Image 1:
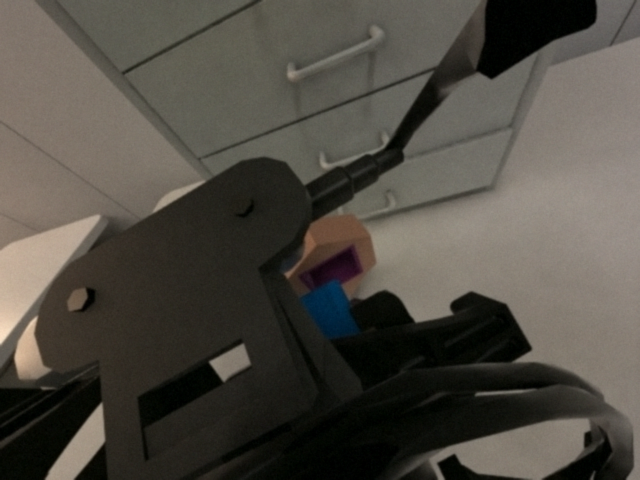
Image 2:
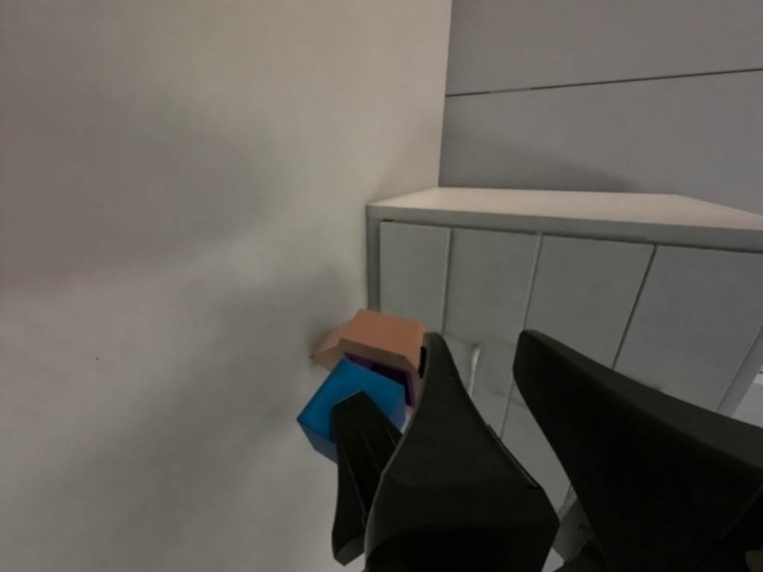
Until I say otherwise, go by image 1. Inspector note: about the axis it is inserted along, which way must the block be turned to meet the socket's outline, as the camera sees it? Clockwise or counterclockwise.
counterclockwise

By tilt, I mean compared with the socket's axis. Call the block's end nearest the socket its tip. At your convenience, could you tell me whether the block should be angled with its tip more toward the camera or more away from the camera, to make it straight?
Away

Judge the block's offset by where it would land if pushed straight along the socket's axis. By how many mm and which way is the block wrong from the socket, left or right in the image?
25 mm left

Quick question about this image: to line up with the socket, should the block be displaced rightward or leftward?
It should be displaced rightward.
